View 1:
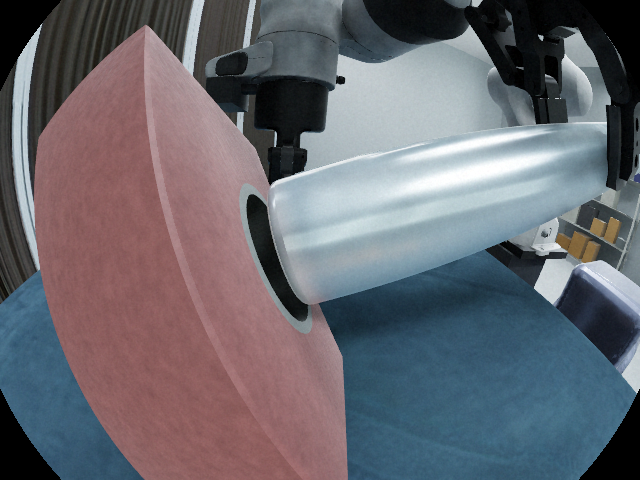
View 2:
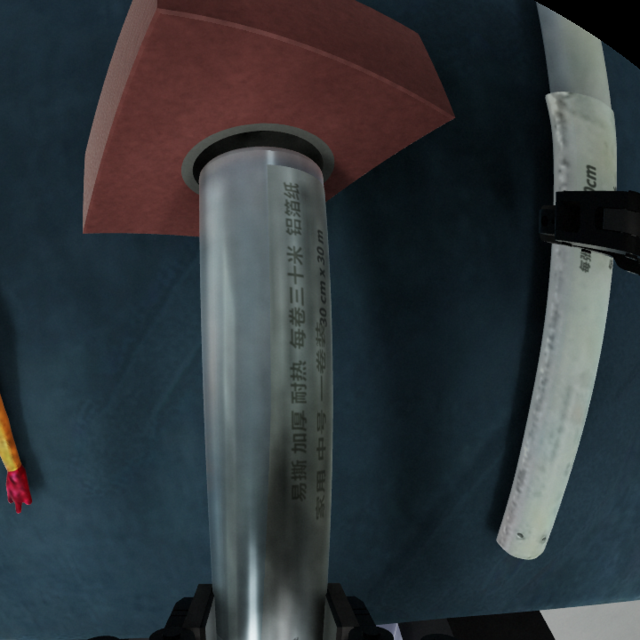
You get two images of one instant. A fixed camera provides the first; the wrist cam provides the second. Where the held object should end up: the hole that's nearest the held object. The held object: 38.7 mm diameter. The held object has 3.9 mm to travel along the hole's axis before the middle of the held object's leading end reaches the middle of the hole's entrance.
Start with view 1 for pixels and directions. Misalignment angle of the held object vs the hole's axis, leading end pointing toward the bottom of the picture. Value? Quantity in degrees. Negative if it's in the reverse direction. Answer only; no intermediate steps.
-6.8

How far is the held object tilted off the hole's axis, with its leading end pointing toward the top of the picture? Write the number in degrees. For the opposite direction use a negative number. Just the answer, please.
6.8

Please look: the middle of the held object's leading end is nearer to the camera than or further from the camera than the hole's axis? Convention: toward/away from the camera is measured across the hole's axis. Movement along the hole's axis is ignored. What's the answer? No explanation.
nearer

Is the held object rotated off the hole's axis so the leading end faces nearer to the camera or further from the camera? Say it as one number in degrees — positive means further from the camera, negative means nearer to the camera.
0.8

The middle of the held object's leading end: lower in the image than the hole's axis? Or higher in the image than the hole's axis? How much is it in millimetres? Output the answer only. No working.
2.5 mm higher

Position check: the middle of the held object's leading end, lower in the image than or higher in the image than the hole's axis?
higher
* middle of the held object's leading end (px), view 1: x=288, y=244
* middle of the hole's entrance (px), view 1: x=280, y=256
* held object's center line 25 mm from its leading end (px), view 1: x=368, y=221
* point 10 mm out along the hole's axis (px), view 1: x=310, y=244
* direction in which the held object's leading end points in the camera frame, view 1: [-0.96, 0.28, 0.06]
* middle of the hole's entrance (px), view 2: x=258, y=169
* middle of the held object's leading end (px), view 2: x=260, y=173
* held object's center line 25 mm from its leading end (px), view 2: x=263, y=238
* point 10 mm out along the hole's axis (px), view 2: x=261, y=191
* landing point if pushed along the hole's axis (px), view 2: x=259, y=164
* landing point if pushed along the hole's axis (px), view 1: x=276, y=249
